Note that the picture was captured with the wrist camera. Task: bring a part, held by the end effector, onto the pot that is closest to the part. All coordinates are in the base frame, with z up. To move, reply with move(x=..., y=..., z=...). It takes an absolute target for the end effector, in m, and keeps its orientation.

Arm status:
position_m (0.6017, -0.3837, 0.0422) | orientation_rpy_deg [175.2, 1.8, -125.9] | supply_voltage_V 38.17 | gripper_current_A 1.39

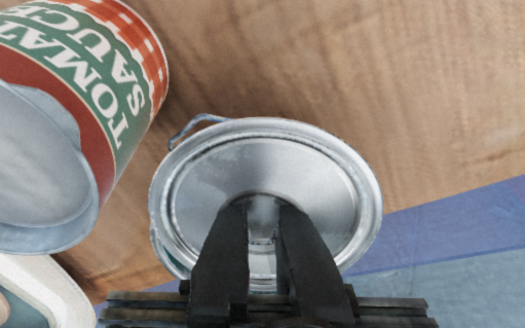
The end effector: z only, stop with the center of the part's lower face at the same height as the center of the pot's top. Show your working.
Now at (0.6017, -0.3837, 0.0422)
Move by (0.0000, 0.0000, -0.0020)
x: 0.6017 + 0.0000 = 0.6017
y: -0.3837 + 0.0000 = -0.3837
z: 0.0422 - 0.0020 = 0.0402
Final answer: move(x=0.6017, y=-0.3837, z=0.0402)
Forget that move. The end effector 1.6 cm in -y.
move(x=0.6017, y=-0.3997, z=0.0422)
